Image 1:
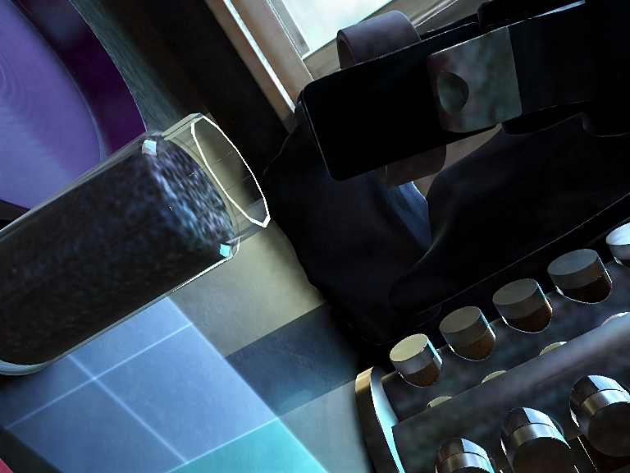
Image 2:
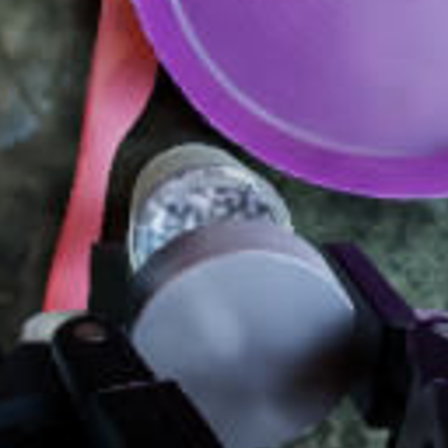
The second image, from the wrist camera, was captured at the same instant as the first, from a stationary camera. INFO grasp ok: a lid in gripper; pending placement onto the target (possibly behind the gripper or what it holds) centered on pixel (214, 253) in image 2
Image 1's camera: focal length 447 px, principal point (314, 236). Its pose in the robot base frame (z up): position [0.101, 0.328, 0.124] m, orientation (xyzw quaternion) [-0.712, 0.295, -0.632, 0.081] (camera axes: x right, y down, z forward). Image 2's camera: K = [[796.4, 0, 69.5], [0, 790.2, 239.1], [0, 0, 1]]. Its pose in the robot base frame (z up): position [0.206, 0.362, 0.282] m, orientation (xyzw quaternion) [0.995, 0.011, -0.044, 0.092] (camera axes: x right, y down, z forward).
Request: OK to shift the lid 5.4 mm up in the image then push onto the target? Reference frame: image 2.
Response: No. Tilt the lid's tail end 4° left and 13° up in the image, pivoting on its leading end. Then make that move, and guide it straight on.
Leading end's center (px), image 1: (361, 113)
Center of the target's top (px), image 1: (233, 170)
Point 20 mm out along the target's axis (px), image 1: (293, 132)
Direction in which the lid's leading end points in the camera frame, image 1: [-0.95, 0.32, 0.05]
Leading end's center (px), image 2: (229, 318)
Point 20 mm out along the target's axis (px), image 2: (222, 271)
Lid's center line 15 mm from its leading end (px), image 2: (243, 359)
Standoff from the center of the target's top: 38.3 mm
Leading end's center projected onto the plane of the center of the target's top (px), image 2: (212, 275)
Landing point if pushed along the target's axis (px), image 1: (244, 186)
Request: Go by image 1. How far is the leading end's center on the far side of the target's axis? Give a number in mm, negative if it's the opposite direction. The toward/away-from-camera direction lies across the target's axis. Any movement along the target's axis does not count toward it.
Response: +0.2
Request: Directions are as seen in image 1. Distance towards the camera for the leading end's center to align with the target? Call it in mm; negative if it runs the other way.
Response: +0.2
